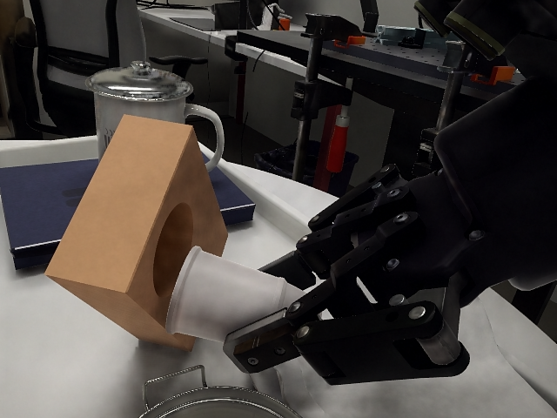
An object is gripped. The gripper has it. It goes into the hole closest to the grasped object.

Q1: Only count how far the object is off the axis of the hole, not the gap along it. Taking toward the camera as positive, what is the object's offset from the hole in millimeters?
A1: -5 mm

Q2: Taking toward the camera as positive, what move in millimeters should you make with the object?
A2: 5 mm

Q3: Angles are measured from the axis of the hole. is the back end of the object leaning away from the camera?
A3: yes

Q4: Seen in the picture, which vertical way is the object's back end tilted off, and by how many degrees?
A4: Down, 3.8°

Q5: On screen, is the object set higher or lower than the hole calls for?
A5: lower

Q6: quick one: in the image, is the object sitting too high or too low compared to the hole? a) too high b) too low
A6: b

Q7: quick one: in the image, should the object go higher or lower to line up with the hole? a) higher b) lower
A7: a
